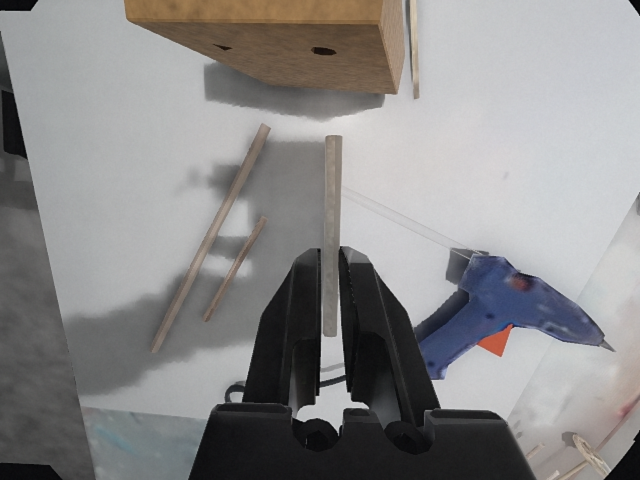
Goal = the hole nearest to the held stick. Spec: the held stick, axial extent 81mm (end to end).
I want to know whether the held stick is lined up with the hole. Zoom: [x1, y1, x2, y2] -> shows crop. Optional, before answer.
[200, 0, 460, 260]
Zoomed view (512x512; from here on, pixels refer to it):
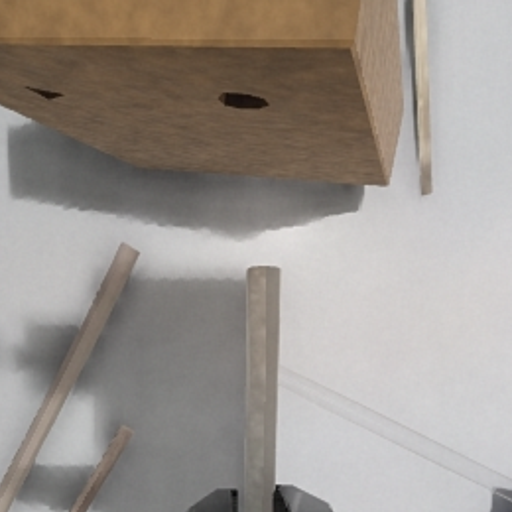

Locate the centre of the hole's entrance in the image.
(242, 101)

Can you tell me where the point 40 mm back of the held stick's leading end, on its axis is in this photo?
(259, 474)

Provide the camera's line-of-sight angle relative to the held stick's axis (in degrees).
79 degrees

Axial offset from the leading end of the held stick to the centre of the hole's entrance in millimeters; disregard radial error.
24 mm

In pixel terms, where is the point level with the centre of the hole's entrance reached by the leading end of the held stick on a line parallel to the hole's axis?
(282, 123)

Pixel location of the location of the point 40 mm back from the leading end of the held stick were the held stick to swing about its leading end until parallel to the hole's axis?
(239, 463)

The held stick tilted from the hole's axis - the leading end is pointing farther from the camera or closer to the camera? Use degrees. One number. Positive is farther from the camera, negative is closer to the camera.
11

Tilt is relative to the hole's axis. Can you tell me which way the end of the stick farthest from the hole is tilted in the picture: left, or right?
Right

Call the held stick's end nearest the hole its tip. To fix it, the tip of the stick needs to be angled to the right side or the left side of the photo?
It needs to be angled to the right side.

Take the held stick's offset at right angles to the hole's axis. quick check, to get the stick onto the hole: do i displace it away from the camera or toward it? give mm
toward the camera, 10 mm

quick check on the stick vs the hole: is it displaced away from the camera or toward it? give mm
away from the camera, 10 mm

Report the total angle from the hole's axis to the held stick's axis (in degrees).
13 degrees
